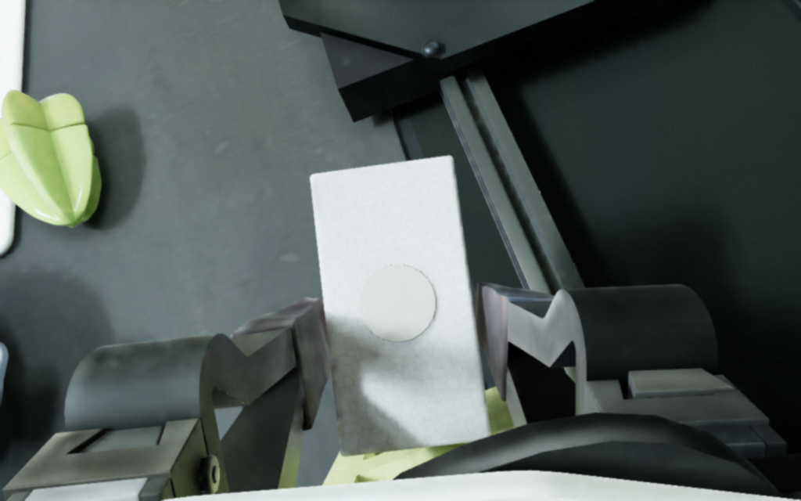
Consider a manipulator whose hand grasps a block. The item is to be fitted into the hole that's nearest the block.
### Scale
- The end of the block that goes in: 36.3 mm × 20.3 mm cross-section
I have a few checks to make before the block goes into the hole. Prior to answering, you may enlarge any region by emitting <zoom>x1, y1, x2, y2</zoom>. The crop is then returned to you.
<zoom>210, 61, 650, 501</zoom>
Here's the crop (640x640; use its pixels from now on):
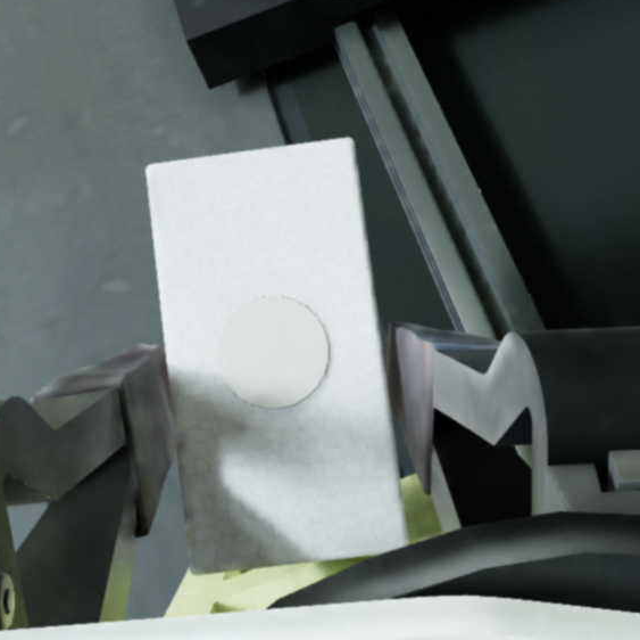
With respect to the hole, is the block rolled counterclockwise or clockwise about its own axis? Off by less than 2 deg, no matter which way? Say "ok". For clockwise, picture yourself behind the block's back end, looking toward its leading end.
ok
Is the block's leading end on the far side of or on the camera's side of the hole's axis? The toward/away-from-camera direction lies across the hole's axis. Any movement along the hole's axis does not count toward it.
camera's side
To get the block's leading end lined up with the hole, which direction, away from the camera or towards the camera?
away
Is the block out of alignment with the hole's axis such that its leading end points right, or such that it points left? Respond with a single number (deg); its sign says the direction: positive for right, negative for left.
-15
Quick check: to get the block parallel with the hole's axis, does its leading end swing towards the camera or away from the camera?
away
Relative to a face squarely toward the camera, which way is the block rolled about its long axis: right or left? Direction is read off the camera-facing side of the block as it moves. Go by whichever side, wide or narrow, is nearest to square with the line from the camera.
left
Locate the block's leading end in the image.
(301, 553)
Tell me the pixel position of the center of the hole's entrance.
(304, 585)
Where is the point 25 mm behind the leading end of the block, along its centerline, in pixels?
(283, 408)
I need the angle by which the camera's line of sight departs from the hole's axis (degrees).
74 deg
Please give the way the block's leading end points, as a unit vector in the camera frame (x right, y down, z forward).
[0.12, 0.99, -0.11]
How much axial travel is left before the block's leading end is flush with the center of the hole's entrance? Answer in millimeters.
6.0 mm
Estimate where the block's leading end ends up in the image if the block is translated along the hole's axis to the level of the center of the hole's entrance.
(314, 585)
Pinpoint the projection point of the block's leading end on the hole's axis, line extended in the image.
(291, 553)
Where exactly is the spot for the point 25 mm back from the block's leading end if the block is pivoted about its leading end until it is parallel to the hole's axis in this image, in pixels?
(248, 418)
